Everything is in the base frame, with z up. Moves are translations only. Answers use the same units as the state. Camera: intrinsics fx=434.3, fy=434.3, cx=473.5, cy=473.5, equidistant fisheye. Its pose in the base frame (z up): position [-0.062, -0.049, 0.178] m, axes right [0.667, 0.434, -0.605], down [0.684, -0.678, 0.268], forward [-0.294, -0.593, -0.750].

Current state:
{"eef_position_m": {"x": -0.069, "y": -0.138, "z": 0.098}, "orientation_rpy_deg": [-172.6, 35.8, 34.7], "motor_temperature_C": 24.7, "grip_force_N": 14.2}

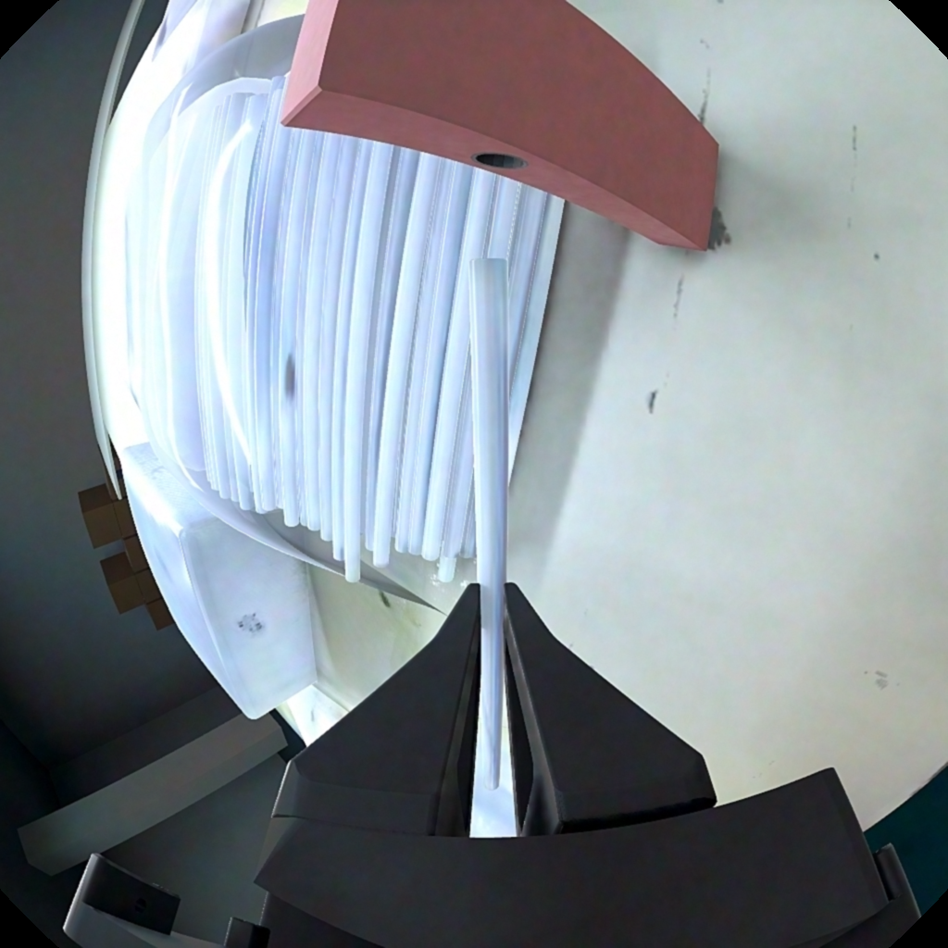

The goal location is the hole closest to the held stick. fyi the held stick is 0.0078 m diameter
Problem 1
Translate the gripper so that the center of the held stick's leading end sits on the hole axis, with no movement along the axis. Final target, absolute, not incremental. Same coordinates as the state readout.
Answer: {"x": -0.067, "y": -0.137, "z": 0.102}

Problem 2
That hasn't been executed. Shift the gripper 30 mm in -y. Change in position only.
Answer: {"x": 0.000, "y": -0.030, "z": 0.000}
